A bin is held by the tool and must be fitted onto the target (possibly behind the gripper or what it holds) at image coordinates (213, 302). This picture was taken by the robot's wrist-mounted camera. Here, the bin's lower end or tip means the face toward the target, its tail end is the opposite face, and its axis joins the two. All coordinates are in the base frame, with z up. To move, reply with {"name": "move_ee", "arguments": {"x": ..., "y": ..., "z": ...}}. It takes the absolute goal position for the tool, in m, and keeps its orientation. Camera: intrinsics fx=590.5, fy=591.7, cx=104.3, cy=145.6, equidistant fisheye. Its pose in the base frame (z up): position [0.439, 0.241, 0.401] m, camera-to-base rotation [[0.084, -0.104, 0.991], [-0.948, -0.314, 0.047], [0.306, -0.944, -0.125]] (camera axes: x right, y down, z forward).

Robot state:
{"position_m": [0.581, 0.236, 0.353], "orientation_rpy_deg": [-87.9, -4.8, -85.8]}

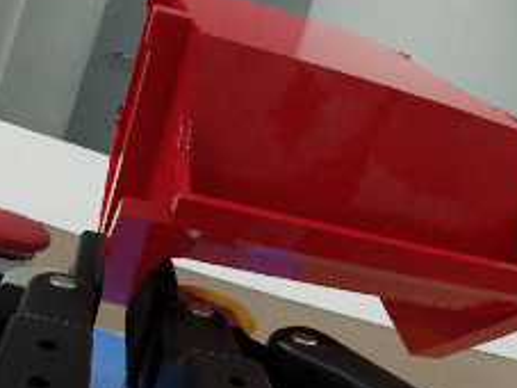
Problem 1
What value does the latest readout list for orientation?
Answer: [-87.9, -4.8, -85.8]
